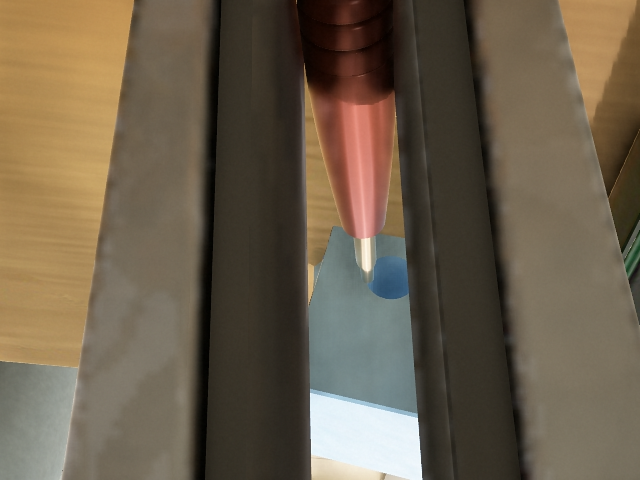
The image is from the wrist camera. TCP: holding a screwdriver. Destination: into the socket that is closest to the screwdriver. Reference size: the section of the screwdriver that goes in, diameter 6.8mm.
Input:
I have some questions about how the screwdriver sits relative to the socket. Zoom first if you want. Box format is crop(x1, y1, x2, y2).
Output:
crop(270, 180, 450, 360)
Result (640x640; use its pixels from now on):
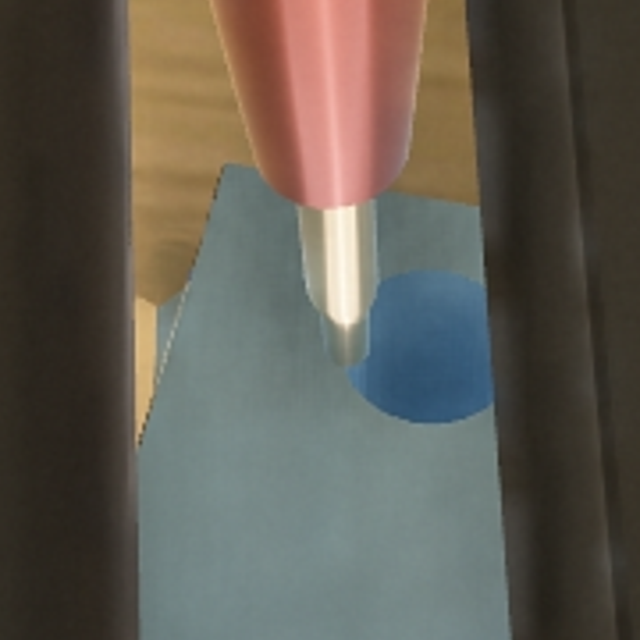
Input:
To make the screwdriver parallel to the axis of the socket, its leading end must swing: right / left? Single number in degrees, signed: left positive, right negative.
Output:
1
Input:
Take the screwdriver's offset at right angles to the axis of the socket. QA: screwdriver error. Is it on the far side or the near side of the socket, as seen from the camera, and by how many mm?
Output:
Near side, 2 mm
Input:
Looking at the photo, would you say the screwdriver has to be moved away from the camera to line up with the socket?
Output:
Yes
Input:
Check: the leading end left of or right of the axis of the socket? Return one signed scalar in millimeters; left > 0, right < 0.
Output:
4
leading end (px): (348,367)
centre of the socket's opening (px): (430,345)
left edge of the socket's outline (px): (340,344)
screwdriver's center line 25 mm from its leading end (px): (324,65)
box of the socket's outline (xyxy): [341, 270, 518, 423]
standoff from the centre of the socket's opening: 2 mm
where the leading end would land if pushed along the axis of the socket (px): (349,384)
